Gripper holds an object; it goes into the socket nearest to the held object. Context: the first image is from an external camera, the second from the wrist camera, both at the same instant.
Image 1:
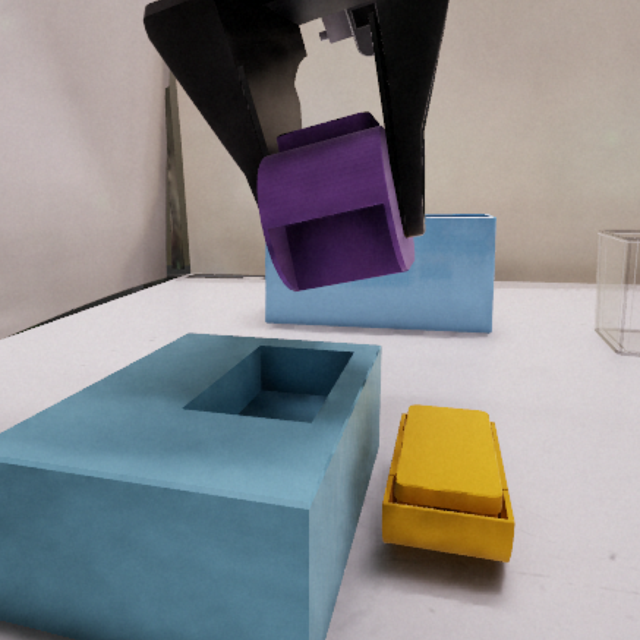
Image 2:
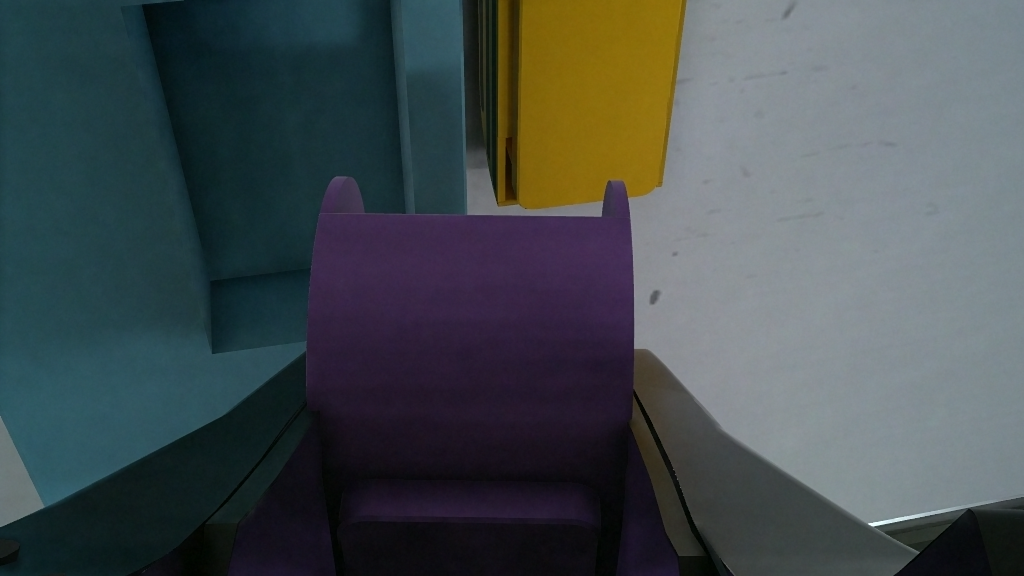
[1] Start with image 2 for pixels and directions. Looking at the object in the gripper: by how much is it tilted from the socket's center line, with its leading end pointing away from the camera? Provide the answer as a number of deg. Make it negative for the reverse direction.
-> 2
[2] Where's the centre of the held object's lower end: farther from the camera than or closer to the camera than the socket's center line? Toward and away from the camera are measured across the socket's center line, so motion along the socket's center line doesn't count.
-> closer
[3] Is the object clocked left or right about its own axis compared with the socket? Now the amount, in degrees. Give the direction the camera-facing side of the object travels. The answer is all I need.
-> 0 degrees
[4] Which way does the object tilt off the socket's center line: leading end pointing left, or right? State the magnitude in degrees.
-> right, 12 degrees
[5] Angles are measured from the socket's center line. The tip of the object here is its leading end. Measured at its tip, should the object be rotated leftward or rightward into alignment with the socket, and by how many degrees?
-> Leftward, 12°
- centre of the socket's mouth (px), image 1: [280, 376]
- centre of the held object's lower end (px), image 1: [357, 275]
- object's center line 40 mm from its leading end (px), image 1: [331, 140]
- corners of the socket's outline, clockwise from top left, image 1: [181, 409], [260, 345], [354, 351], [311, 423]
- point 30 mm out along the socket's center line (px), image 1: [279, 282]
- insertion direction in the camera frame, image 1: [0.01, 0.98, 0.20]
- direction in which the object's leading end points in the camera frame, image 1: [0.21, 0.97, 0.12]
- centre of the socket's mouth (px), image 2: [294, 189]
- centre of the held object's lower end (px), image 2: [484, 306]
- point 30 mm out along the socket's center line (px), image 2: [308, 333]
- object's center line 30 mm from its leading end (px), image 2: [475, 492]
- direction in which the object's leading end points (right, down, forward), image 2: [0.02, -0.70, 0.72]
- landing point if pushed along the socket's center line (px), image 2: [446, 155]
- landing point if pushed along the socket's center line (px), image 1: [356, 379]
